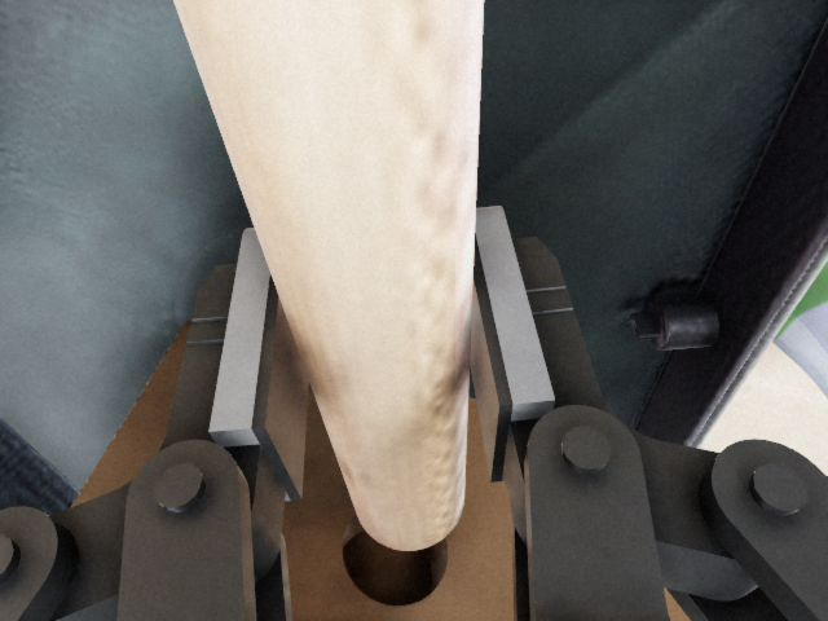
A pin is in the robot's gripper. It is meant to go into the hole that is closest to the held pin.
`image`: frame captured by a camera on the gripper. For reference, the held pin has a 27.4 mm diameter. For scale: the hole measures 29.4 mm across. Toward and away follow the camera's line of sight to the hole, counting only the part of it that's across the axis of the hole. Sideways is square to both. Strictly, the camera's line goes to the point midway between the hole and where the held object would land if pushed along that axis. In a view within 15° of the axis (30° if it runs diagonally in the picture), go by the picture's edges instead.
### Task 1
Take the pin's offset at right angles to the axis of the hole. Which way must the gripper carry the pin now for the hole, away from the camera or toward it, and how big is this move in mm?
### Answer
Toward the camera, 3.6 mm.
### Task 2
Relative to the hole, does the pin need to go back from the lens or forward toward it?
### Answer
Forward toward the lens, 3.6 mm.
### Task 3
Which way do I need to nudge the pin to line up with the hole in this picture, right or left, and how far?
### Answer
Right, 2.2 mm
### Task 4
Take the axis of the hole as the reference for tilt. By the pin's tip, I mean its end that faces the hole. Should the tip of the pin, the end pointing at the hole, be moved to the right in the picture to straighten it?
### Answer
No
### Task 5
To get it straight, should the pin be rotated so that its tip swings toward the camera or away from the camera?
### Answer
Toward the camera
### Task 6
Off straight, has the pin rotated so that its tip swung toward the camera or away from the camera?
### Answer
Away from the camera
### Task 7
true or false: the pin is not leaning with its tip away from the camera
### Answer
false
